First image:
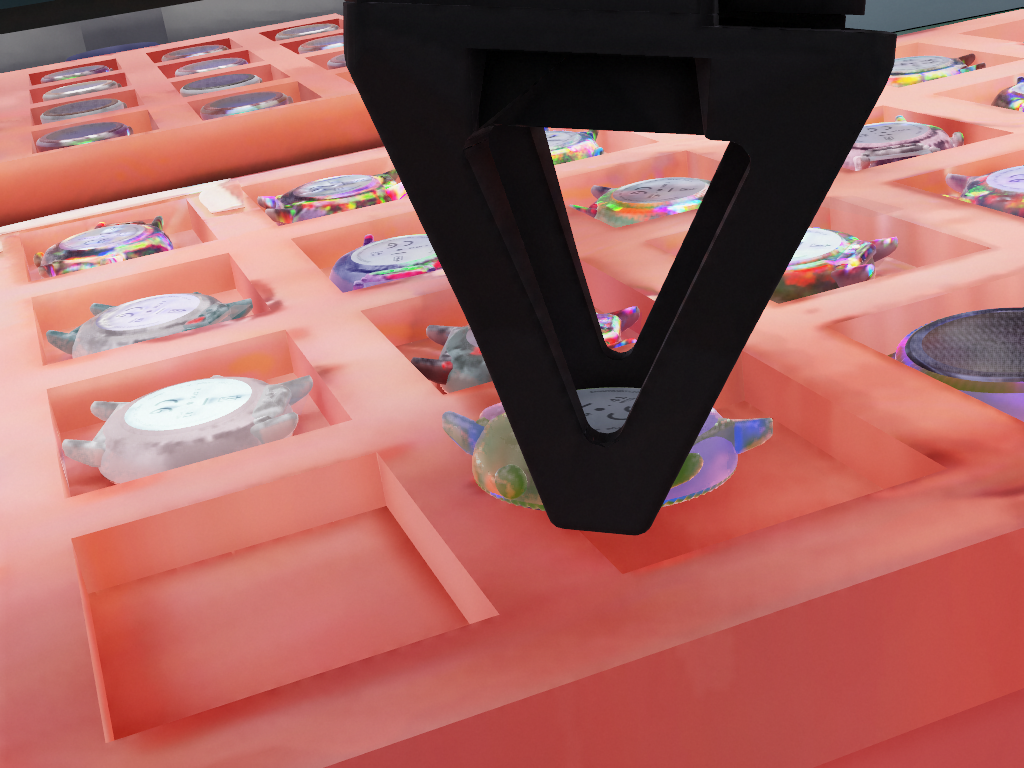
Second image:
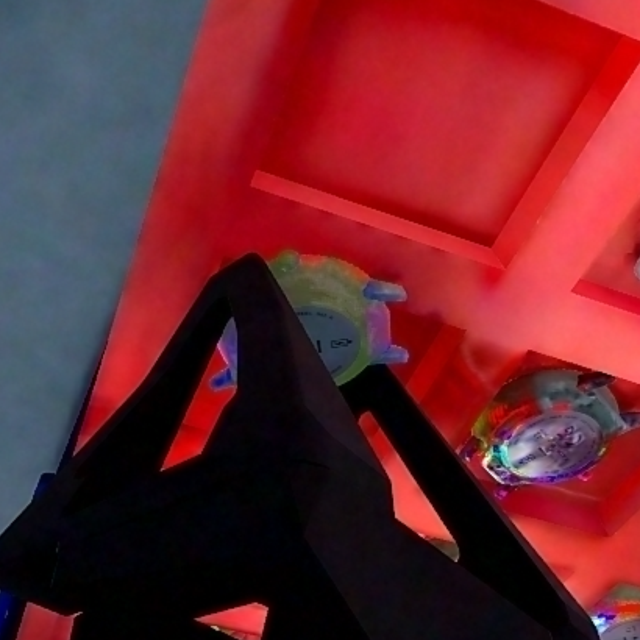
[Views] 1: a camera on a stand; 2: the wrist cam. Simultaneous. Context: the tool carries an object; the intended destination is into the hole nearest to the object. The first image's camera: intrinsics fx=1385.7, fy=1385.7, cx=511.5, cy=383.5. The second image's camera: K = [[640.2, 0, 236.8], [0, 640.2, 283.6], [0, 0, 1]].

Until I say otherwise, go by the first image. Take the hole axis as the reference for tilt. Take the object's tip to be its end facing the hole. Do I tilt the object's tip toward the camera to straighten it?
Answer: No.
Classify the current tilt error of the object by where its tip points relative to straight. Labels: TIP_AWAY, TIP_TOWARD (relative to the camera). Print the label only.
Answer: TIP_TOWARD
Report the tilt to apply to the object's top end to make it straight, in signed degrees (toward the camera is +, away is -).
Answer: +8°
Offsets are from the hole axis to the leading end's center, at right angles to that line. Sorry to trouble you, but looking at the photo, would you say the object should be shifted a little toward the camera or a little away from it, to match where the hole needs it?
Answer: away
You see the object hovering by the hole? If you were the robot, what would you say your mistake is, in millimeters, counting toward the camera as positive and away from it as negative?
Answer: +18.3 mm
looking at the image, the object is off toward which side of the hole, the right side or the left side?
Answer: the left side
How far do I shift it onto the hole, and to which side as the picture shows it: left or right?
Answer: 14.9 mm to the right
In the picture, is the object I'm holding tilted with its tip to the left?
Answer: Yes
